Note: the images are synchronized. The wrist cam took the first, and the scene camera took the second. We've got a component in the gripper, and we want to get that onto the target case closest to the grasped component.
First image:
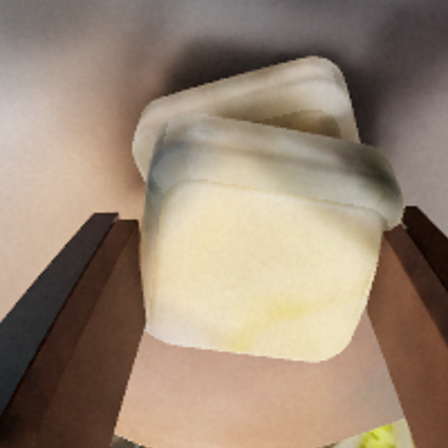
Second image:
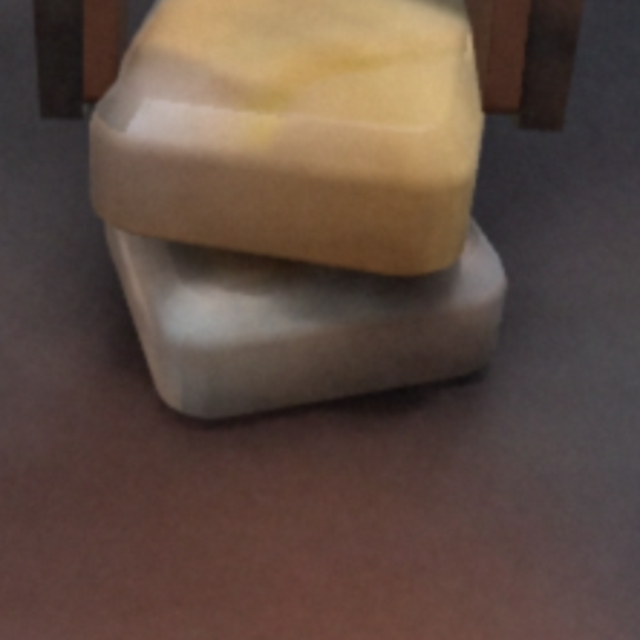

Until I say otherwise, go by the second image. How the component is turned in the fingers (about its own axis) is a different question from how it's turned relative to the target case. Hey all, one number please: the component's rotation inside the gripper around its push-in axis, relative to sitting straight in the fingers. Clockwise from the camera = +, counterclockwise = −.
12°
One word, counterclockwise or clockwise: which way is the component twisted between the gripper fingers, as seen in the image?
clockwise
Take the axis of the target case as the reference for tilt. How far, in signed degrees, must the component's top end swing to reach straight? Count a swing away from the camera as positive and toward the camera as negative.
-3°
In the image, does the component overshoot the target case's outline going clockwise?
Yes.
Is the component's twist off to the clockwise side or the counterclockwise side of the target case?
clockwise
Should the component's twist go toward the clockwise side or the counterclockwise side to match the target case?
counterclockwise
